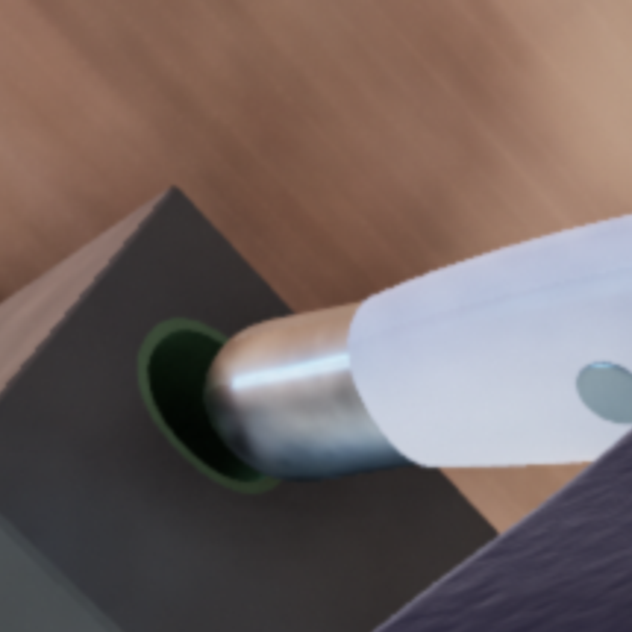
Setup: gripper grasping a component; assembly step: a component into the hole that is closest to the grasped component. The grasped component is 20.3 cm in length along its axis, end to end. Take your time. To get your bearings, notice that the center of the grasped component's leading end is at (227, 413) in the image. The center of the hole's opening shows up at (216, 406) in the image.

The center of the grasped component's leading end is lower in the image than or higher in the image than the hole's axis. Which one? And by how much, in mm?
lower, 0.8 mm
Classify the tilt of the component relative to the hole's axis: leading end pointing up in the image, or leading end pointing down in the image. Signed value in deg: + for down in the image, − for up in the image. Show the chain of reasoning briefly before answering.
Leading end at (227, 413)
30 mm back along its center line: (548, 350)
If it were straight, that would be at (516, 245)
The difference has a component of 106.5 px down in the image
At about 15.03 px/mm, that's 106.5 / 15.03 = 7.1 mm
Its tail end leans asin(7.1 / 30) = 14° that way, so its leading end points up in the image
Final answer: -14
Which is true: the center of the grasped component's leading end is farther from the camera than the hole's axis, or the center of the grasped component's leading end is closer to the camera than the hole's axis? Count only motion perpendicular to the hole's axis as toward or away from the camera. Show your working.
Leading end at (227, 413), hole at (216, 406)
Gap along the axis ≈ 6.0 mm
Pushed straight in, it lands at (176, 443)
Its miss has a component of 53.6 px closer to the camera
Scale that way ≈ 9.23 px/mm
Offset = 53.6 / 9.23 = 5.8 mm
Final answer: closer
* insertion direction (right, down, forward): [-0.75, 0.42, 0.52]
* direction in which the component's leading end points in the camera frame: [-0.82, 0.18, 0.54]
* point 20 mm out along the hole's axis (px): (391, 304)
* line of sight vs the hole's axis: 47°
